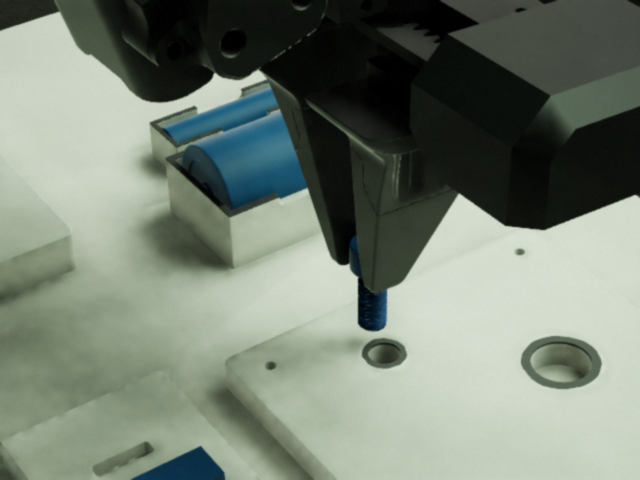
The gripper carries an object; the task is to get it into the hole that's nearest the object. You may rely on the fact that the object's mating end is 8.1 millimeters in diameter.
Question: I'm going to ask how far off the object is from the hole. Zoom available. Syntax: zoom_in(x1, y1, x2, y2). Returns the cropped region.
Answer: zoom_in(300, 280, 410, 390)
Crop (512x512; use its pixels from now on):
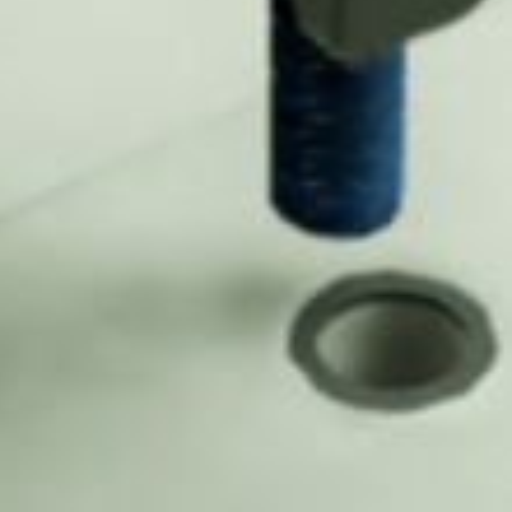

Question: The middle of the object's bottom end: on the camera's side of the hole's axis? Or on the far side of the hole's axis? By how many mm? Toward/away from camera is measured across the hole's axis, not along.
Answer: far side, 5.3 mm

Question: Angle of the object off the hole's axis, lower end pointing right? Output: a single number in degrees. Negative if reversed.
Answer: -1

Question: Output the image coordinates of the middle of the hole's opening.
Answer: (393,340)

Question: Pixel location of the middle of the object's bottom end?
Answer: (336,201)

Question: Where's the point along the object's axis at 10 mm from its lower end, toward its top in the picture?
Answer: (337,72)

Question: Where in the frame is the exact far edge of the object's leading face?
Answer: (336,158)

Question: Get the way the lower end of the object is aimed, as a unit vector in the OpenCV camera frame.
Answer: [0.01, 0.80, 0.59]

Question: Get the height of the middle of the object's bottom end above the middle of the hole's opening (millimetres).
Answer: 6.5 mm

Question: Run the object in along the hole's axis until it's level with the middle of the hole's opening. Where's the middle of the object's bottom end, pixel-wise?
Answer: (337,283)

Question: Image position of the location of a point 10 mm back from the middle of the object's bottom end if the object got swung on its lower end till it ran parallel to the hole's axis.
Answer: (335,73)
